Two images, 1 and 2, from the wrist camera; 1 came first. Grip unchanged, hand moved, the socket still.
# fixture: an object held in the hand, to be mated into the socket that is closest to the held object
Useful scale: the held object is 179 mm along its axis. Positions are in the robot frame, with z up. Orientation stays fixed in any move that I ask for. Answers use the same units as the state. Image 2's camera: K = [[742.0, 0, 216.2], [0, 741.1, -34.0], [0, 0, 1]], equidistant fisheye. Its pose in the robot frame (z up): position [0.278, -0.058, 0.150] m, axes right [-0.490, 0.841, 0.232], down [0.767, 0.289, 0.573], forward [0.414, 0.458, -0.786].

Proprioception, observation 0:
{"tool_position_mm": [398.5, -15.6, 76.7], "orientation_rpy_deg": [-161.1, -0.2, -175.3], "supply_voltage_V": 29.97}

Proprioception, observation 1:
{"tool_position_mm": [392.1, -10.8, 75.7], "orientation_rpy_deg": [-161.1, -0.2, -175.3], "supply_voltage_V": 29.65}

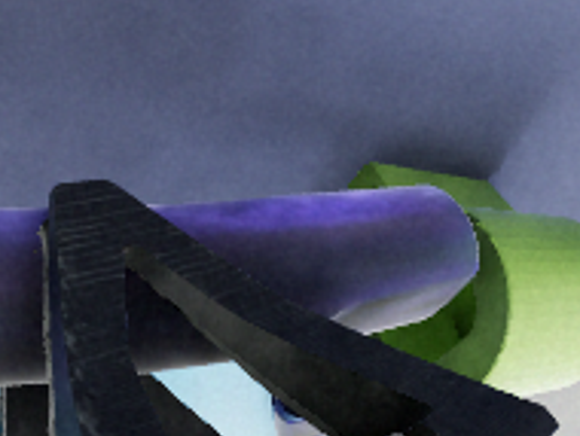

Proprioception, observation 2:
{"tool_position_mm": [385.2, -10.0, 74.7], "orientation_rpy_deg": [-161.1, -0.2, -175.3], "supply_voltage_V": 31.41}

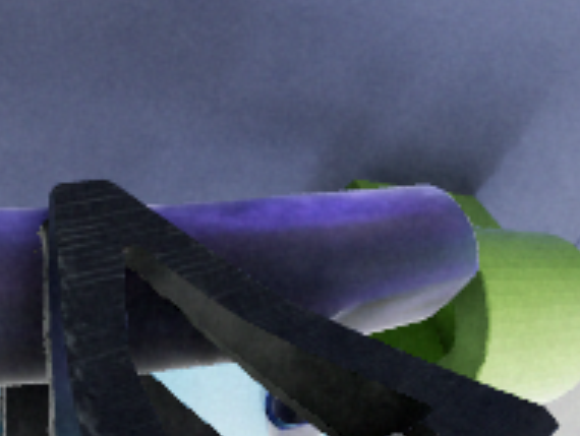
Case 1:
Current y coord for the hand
-10.0 mm
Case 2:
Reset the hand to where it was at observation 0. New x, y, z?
[398.5, -15.6, 76.7]
